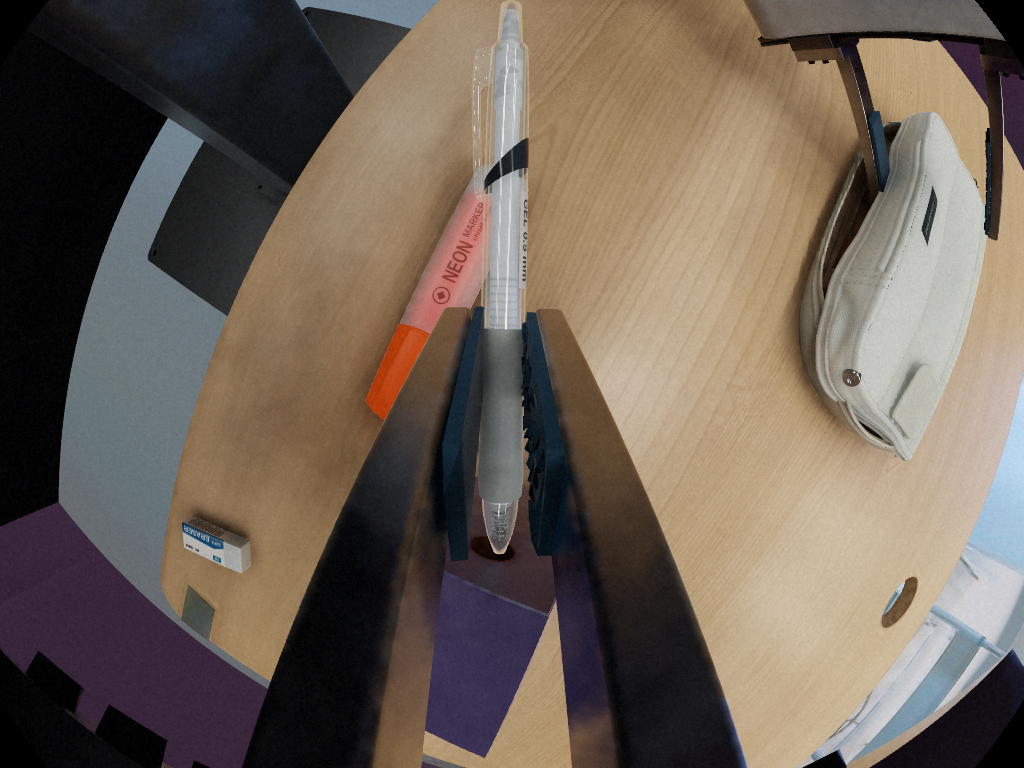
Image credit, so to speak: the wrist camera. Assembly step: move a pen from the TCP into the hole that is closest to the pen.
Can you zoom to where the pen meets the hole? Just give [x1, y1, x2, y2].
[370, 430, 610, 670]
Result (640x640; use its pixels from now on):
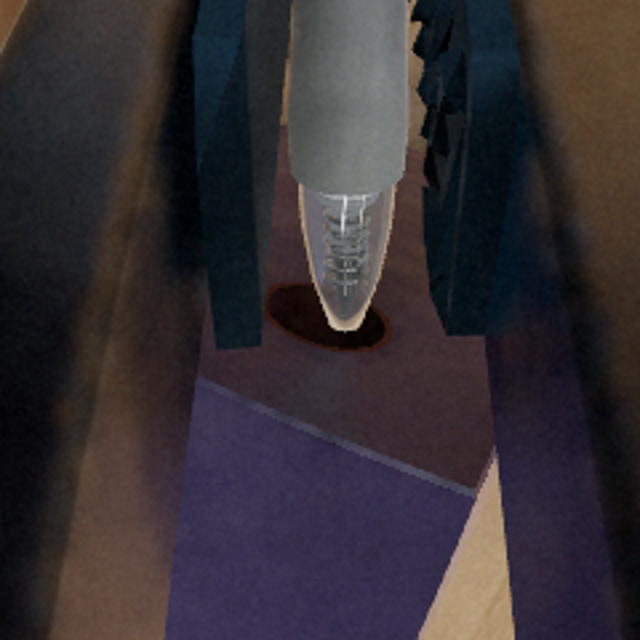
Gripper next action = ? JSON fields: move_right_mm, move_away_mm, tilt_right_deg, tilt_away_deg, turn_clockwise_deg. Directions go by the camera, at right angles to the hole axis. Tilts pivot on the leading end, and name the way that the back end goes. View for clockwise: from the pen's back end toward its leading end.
{"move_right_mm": -2.1, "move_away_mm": 3.7, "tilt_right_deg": 13, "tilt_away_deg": 8, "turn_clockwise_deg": 0}
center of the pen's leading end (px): (345, 322)
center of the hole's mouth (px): (326, 315)
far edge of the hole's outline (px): (334, 290)
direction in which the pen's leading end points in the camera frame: [-0.02, 0.98, 0.20]
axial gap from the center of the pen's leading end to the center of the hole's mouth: 1.8 mm
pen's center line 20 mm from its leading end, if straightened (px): (398, 146)
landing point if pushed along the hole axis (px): (340, 336)
